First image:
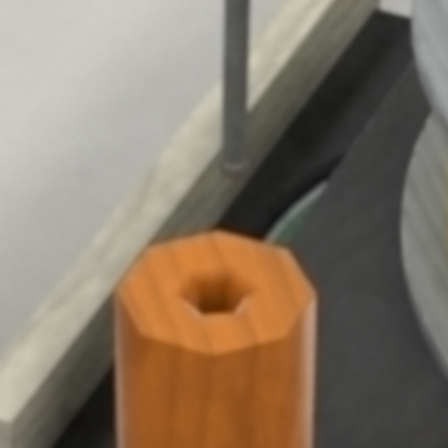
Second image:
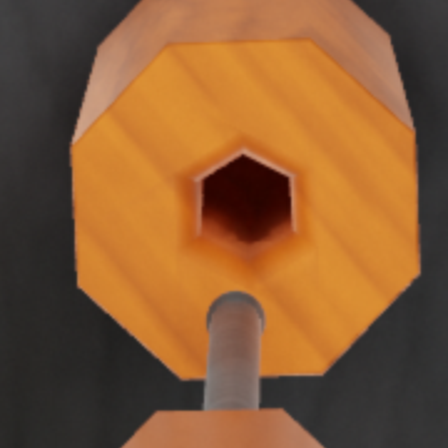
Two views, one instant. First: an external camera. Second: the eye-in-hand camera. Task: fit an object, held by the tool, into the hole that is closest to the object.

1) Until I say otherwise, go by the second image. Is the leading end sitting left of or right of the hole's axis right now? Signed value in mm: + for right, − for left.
-0.5

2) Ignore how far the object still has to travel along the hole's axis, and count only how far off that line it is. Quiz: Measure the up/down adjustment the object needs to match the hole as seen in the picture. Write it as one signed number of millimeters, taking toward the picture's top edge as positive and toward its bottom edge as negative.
+3.5 mm

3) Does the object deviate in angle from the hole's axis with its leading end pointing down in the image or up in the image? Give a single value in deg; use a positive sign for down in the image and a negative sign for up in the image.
-0.6
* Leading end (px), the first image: [233, 177]
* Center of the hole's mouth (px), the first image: [215, 290]
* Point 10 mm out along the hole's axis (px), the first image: [215, 223]
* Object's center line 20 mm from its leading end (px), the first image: [236, 33]
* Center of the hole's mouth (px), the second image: [245, 210]
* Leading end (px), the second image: [236, 313]
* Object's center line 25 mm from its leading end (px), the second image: [230, 422]
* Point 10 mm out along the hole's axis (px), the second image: [245, 241]
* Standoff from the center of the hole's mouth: 14.6 mm
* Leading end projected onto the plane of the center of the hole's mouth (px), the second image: [236, 263]
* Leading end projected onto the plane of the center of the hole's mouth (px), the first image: [232, 275]
